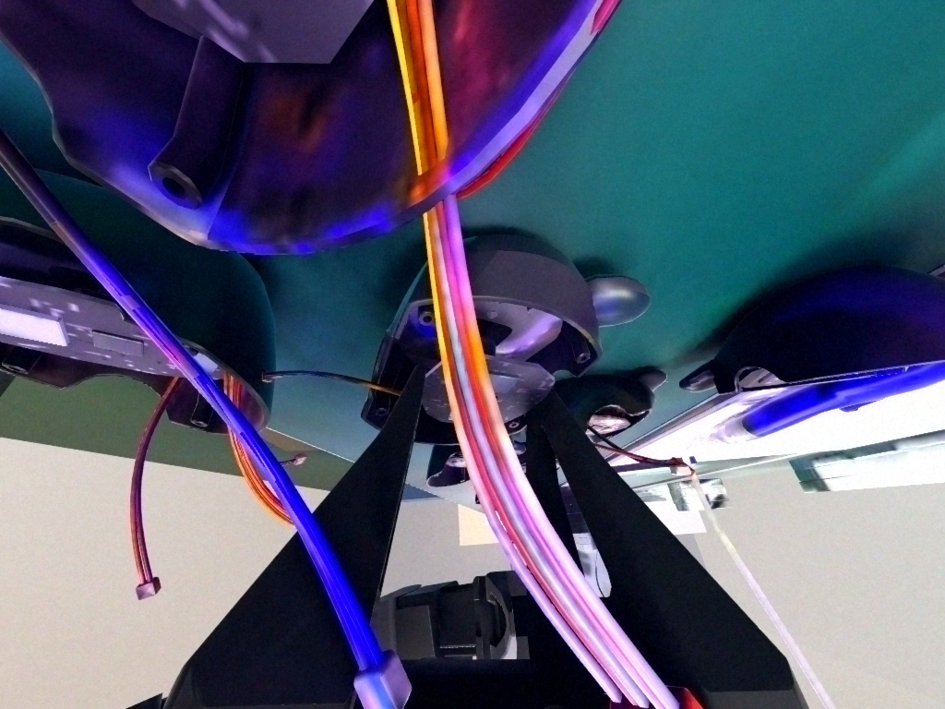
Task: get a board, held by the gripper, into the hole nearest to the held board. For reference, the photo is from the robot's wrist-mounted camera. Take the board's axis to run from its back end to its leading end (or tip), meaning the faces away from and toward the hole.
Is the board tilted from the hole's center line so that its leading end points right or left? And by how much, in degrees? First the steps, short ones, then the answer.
Leading end at (481, 342)
10 mm back along its center line: (480, 364)
If it were straight, that would be at (483, 364)
The difference has a component of 3.2 px left
At about 2.58 px/mm, that's 3.2 / 2.58 = 1.2 mm
Its back end leans asin(1.2 / 10) = 7° that way, so its leading end points right
So: Right, 7 degrees
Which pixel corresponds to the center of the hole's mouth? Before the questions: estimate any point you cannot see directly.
(480, 336)
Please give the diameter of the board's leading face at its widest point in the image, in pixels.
29 px
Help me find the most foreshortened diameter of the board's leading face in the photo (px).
15 px
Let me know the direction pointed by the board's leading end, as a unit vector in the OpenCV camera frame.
[0.06, -0.87, 0.49]
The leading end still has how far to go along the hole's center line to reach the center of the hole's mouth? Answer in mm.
3.2 mm
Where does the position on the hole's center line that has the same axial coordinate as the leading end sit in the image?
(481, 342)
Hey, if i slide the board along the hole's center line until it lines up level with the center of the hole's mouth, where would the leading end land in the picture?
(480, 336)
